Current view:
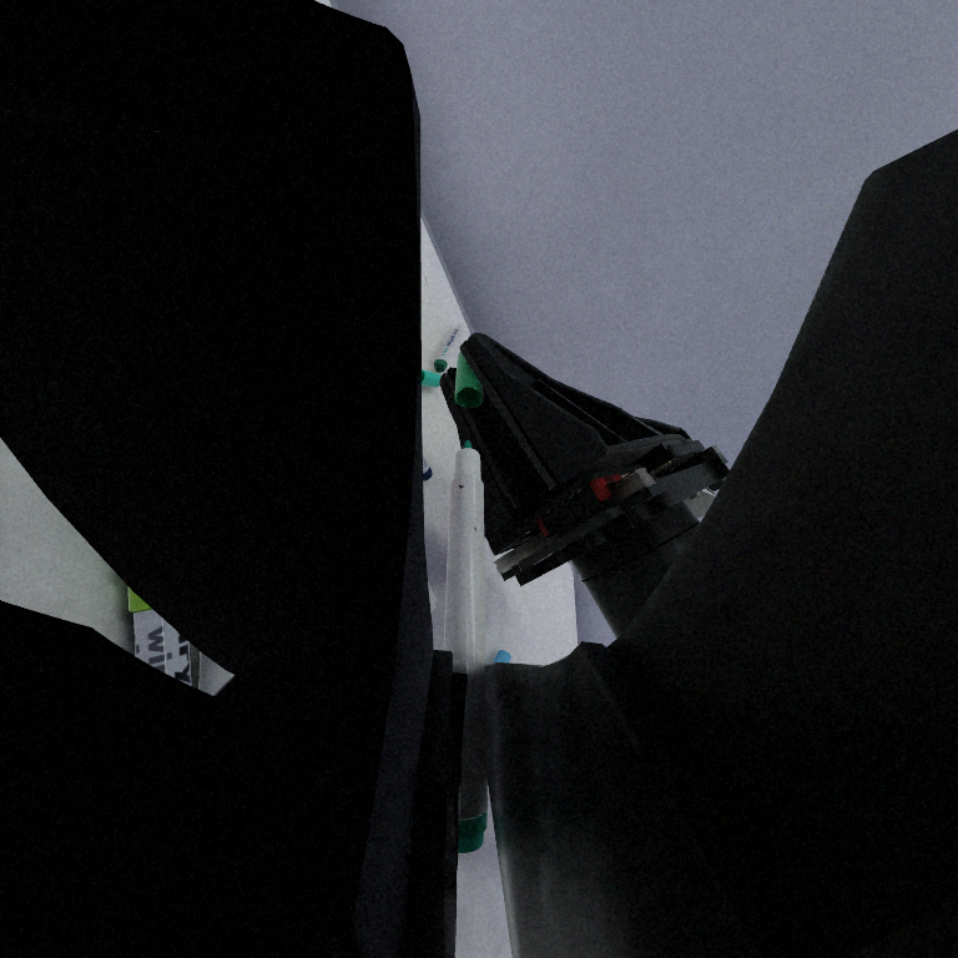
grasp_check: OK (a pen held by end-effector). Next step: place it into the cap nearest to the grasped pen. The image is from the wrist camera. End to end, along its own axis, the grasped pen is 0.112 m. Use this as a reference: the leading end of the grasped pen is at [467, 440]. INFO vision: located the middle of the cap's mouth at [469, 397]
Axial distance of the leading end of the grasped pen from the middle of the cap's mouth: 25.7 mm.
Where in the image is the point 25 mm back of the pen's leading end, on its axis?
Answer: [467, 500]
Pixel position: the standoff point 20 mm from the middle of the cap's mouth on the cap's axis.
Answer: [468, 430]
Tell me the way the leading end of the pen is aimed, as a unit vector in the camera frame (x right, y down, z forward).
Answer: [0.00, -0.87, 0.49]
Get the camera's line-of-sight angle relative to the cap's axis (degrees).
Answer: 38
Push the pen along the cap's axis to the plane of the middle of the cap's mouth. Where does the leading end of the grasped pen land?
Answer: [468, 398]
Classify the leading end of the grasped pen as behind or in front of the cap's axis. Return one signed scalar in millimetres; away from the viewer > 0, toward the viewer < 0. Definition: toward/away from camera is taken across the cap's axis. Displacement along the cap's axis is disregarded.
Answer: 0.2
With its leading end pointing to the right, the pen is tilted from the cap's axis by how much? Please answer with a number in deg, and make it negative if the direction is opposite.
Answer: -1
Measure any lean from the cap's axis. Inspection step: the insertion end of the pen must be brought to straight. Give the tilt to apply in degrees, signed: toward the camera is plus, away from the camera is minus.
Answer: -10°
